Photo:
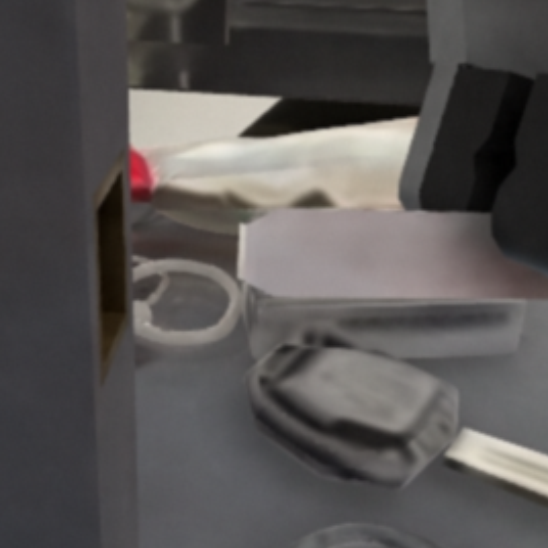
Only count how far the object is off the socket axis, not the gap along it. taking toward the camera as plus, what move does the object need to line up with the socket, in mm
+6.9 mm

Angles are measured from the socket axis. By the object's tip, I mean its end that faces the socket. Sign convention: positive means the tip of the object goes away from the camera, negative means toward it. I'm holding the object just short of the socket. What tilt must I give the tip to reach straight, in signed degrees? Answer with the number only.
23

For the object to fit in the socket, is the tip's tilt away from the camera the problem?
No

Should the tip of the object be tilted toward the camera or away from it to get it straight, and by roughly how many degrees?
Away from the camera, 23°

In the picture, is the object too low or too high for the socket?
It's too high in the picture.

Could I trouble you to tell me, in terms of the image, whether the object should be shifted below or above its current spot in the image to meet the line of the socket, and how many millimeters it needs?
Below, 2.2 mm

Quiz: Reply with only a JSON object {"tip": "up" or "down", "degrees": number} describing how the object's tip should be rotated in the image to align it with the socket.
{"tip": "up", "degrees": 3}

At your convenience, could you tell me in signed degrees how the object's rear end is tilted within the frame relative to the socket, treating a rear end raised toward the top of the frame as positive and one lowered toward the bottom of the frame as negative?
+3°
